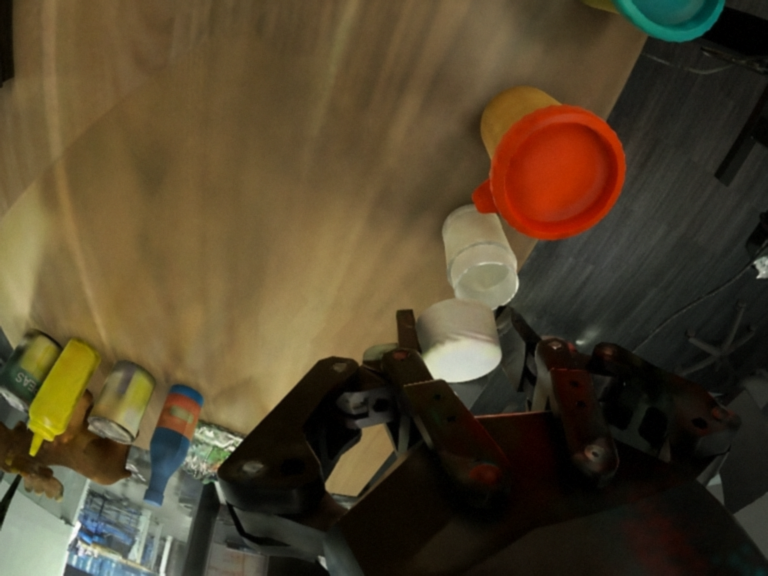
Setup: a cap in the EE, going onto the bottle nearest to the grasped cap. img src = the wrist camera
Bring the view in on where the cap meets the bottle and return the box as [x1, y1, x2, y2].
[340, 190, 580, 430]
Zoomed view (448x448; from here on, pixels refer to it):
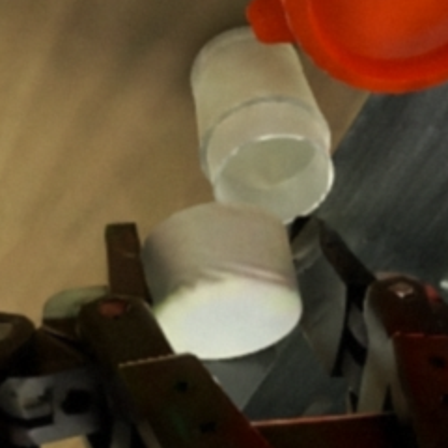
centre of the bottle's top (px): [274, 183]
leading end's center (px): [214, 248]
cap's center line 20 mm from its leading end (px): [227, 326]
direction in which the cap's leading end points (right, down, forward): [-0.03, -0.76, 0.65]
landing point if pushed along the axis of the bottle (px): [207, 193]
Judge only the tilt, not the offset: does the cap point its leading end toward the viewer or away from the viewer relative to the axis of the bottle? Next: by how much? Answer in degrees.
toward, 8°
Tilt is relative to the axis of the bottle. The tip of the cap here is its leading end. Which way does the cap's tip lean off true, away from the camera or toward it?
Toward
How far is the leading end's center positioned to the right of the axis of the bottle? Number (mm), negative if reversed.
-16.2
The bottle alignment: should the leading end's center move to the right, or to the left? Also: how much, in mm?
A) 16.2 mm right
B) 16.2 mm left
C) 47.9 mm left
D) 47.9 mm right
A
